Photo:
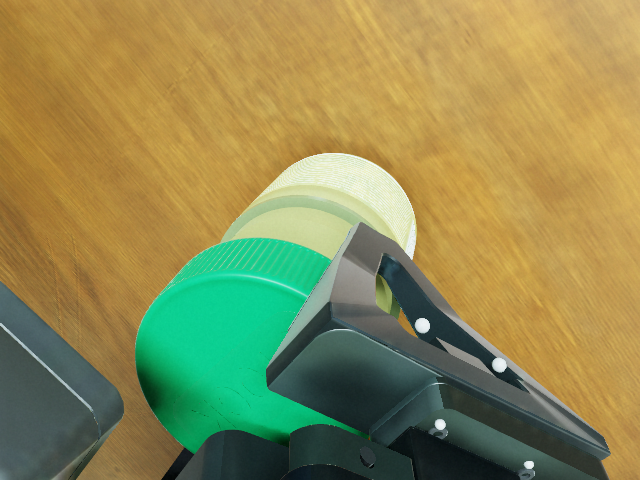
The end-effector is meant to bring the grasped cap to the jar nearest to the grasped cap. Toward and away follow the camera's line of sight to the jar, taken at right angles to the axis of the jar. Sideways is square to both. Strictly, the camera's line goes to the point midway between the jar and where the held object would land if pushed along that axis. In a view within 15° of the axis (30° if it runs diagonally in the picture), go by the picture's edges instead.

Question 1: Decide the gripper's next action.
It's lined up and straight, so guide it straight on.
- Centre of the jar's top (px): (296, 304)
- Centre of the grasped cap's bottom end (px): (273, 344)
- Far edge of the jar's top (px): (261, 367)
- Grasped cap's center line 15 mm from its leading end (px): (256, 375)
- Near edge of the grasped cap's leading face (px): (322, 253)
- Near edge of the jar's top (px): (337, 230)
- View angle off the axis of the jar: 33 degrees
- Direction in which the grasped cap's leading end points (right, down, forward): [0.22, -0.40, 0.89]
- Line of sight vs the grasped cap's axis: 38 degrees
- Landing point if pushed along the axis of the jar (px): (295, 303)
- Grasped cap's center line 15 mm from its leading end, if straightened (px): (256, 374)
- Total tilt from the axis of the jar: 1 degree
